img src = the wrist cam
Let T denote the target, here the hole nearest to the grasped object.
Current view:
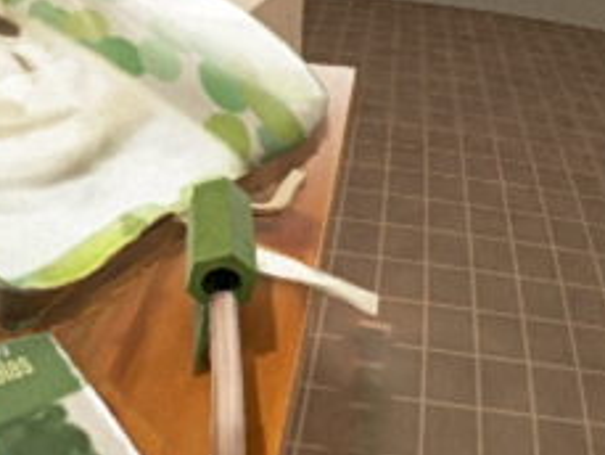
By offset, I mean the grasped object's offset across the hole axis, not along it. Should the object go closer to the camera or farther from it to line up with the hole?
Closer
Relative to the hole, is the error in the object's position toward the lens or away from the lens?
Away from the lens
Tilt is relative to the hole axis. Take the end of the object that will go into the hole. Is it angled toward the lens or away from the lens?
Away from the lens
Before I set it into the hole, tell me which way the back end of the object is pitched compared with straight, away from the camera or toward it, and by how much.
Toward the camera by 6°
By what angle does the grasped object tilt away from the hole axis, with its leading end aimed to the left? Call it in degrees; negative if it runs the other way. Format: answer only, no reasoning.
0
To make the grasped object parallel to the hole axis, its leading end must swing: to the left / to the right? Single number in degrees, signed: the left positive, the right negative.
0
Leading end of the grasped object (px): (223, 301)
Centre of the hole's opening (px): (221, 283)
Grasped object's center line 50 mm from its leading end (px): (225, 395)
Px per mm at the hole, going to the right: 2.9
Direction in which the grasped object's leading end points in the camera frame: [-0.02, -0.59, 0.81]
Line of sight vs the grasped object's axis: 33 degrees
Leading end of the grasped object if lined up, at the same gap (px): (222, 294)
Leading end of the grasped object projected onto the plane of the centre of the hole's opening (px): (222, 290)
